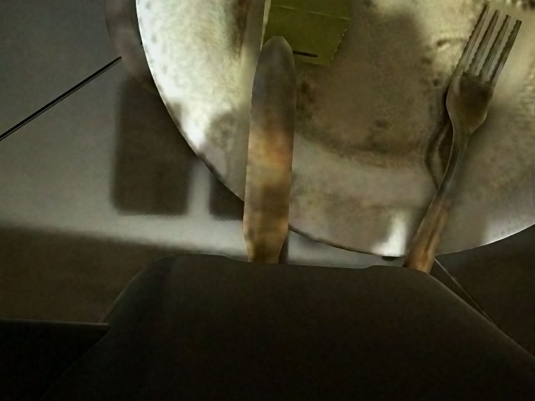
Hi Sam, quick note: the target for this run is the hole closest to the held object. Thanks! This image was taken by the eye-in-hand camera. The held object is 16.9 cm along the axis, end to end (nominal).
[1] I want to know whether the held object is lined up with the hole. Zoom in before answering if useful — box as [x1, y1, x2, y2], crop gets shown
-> [150, 0, 370, 220]
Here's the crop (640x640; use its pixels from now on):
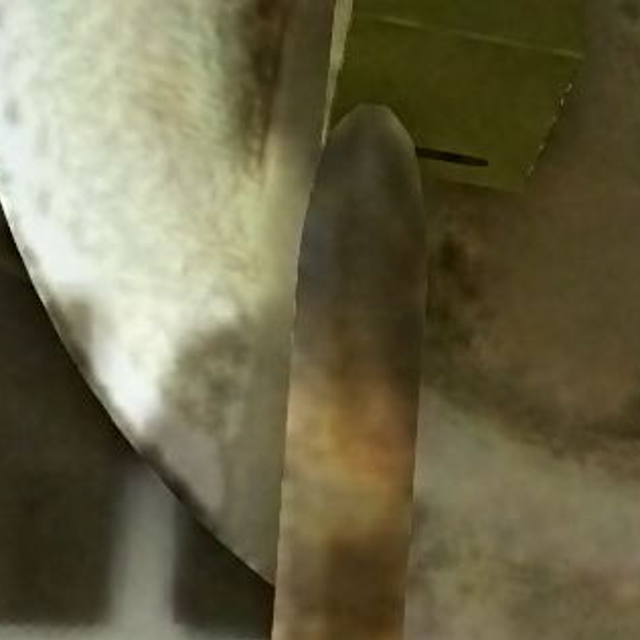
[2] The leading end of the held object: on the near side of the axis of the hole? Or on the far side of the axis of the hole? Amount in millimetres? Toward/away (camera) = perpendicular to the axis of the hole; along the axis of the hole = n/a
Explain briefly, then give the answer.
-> Leading end at (374, 105), hole at (429, 153)
Gap along the axis ≈ 10.8 mm
Pushed straight in, it lands at (379, 45)
Its miss has a component of 105.5 px to the near side
Scale that way ≈ 5.06 px/mm
Offset = 105.5 / 5.06 = 20.8 mm
So: 20.8 mm to the near side
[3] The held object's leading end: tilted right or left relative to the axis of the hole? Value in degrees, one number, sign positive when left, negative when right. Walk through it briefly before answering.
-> Leading end at (374, 105)
50 mm back along its center line: (345, 470)
If it were straight, that would be at (349, 427)
The difference has a component of 5.2 px left
At about 7.79 px/mm, that's 5.2 / 7.79 = 0.7 mm
Its tail end leans asin(0.7 / 50) = 1° that way, so its leading end points right
So: -1
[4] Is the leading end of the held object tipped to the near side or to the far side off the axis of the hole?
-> Near side
